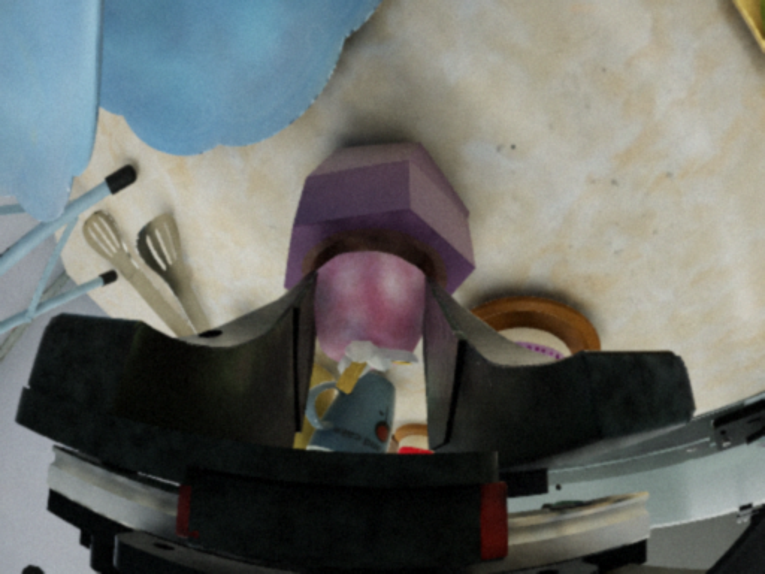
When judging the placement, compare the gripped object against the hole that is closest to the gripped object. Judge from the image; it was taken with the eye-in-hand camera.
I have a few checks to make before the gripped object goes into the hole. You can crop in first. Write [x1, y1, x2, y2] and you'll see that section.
[230, 150, 510, 430]
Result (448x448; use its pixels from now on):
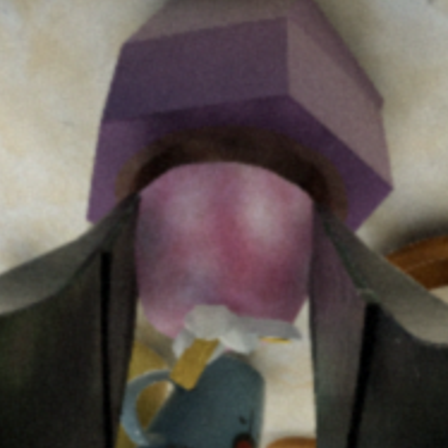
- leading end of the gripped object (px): x=225, y=222
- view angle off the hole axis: 55°
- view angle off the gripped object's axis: 54°
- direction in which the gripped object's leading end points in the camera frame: [0.04, -0.80, 0.60]
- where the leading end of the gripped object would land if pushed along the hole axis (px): x=226, y=205
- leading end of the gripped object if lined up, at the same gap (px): x=229, y=223
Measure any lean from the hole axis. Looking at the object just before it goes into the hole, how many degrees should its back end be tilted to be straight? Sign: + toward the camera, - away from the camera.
-3°
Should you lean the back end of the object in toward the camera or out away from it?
away
